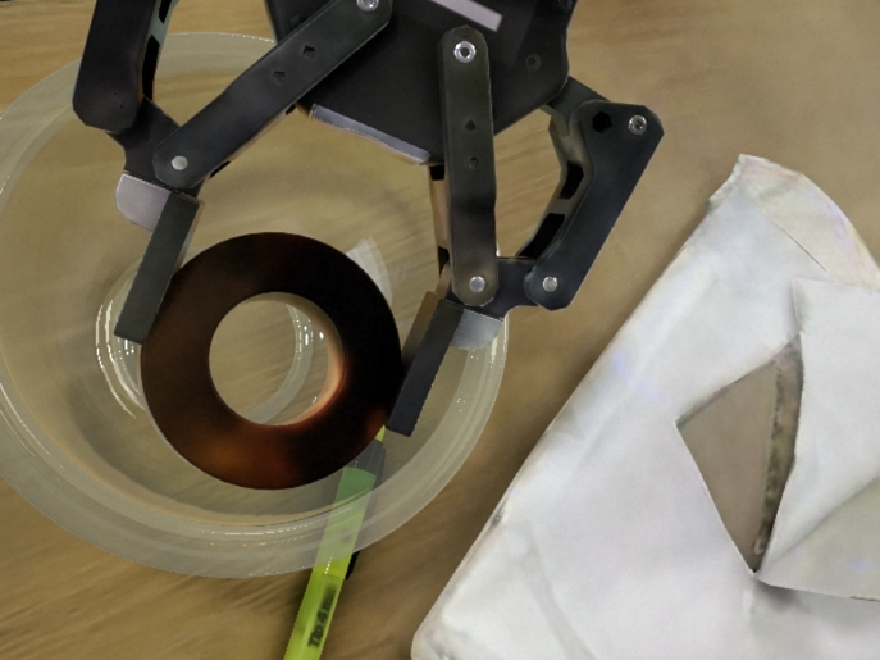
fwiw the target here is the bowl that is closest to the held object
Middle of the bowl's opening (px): (258, 278)
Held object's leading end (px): (266, 362)
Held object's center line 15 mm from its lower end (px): (276, 359)
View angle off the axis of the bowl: 22 degrees
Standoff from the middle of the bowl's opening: 0.0292 m
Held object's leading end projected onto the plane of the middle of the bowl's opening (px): (243, 382)
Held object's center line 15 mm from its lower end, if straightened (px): (280, 350)

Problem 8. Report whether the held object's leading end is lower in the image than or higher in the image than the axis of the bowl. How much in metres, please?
Lower, 0.0337 m

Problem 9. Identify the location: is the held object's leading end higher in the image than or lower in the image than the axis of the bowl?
Lower

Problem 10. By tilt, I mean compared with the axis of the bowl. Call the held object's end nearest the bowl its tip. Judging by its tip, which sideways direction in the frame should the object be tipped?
Left

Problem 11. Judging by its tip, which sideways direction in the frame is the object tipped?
Right

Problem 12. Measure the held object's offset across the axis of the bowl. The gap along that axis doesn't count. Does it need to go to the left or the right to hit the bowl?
right

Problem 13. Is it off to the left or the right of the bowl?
left

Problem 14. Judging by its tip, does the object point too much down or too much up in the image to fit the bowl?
up

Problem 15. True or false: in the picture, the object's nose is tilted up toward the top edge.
True
